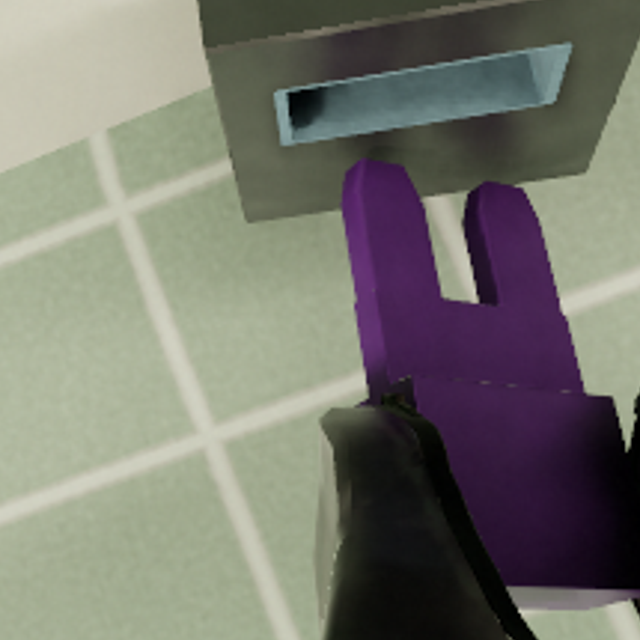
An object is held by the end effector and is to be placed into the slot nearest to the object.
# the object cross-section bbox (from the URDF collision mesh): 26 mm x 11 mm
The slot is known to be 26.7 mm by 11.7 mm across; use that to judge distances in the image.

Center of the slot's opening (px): (417, 97)
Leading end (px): (435, 177)
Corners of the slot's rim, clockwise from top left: (286, 91), (559, 47), (543, 102), (292, 142)
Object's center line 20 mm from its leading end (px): (468, 339)
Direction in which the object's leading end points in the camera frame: [-0.04, -0.88, 0.46]
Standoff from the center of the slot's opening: 2 mm
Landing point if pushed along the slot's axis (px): (432, 161)
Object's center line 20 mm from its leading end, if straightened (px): (470, 342)
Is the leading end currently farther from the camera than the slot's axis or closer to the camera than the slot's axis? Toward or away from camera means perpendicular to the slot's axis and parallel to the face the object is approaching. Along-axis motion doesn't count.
Farther
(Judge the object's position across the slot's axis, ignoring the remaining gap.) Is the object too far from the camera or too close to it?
Too far from the camera, by 17 mm.
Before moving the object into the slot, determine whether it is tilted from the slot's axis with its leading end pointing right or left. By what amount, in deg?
0°
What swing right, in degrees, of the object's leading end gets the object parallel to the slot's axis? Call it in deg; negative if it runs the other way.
0
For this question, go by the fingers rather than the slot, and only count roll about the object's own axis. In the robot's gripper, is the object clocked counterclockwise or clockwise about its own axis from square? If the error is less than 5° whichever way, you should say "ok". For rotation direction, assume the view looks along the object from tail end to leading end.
Clockwise
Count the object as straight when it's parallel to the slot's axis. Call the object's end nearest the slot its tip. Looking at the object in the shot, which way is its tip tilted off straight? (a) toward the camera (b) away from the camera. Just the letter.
b
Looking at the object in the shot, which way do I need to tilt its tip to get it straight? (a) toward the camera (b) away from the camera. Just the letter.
a
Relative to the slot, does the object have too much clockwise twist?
Yes.
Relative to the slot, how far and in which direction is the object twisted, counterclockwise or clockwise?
It's twisted 35° clockwise.
